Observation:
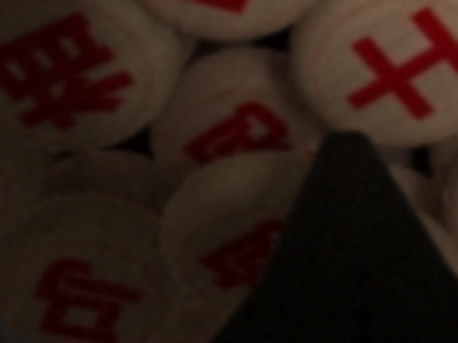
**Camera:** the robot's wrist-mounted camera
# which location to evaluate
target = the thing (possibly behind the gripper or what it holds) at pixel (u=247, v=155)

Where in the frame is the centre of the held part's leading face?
(272, 209)
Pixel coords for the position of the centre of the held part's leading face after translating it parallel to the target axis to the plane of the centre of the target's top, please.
(274, 158)
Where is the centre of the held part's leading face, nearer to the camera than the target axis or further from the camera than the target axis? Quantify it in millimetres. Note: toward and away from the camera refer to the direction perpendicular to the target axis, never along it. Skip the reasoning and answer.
0.2 mm further
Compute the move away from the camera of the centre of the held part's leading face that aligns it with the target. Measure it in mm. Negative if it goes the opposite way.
-0.2
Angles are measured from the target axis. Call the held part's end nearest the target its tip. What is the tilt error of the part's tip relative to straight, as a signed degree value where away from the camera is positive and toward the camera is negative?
-8.2°
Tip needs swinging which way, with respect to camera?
Away from the camera.
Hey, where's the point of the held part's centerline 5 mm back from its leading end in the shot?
(271, 243)
